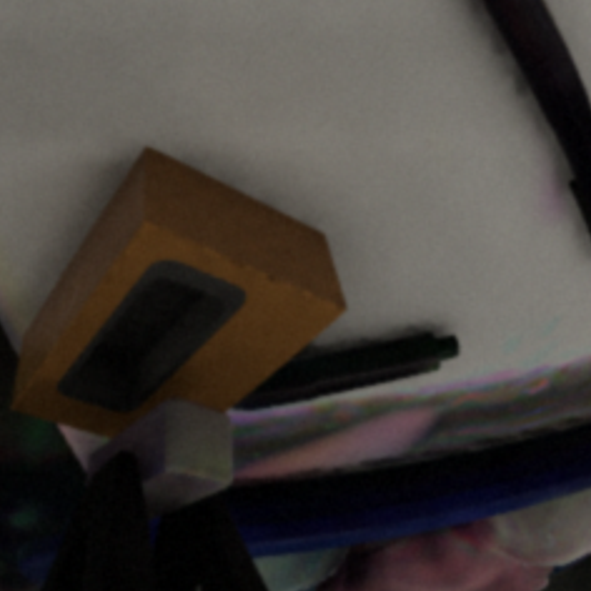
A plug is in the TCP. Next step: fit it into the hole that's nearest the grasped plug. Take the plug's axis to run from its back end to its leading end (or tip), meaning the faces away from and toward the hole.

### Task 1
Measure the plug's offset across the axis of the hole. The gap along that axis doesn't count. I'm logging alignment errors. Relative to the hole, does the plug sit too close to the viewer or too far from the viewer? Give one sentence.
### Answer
It sits too far from the viewer.

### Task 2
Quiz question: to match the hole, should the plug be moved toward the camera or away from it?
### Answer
Toward it

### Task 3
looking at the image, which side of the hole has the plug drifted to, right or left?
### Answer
right

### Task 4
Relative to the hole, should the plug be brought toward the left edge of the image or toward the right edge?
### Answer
It should be brought toward the left edge.

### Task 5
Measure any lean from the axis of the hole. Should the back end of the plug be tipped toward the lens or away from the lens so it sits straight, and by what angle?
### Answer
Toward the lens, 5°

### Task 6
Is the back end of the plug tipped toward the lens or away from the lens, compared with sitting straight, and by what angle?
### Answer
Away from the lens, 5°

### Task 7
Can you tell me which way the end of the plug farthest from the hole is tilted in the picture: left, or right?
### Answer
Left

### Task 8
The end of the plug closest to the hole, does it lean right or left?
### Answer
It leans right.
